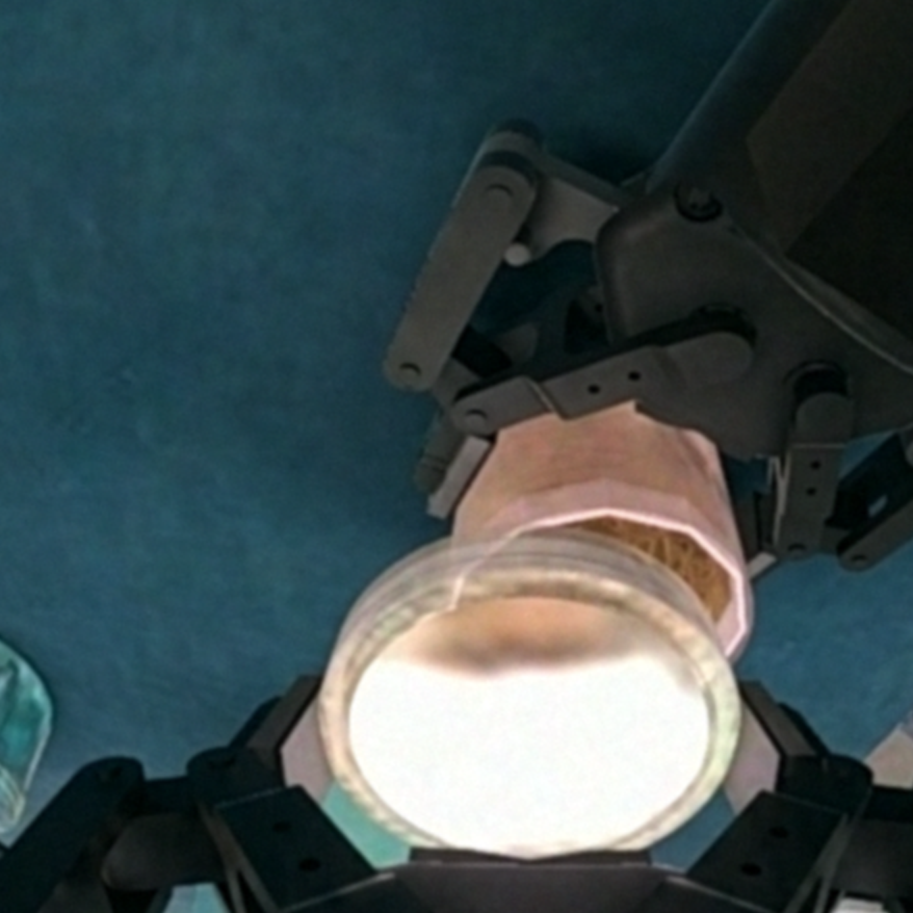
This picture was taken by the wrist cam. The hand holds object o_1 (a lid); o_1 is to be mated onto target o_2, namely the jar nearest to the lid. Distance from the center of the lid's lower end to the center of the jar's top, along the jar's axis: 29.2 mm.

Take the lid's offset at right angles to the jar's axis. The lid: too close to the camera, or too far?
Too close
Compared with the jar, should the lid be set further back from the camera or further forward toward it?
Further back
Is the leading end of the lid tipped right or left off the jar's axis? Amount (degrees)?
Left, 1°
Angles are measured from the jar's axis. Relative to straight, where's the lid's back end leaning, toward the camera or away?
It's leaning toward the camera.
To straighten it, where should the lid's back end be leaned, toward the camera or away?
It should be leaned away from the camera.
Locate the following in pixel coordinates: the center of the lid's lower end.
(529, 700)
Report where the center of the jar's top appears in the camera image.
(592, 630)
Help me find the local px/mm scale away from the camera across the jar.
2.7
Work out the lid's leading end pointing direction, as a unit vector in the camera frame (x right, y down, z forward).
[0.01, -0.58, 0.81]
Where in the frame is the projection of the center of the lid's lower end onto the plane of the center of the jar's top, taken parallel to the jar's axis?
(529, 601)
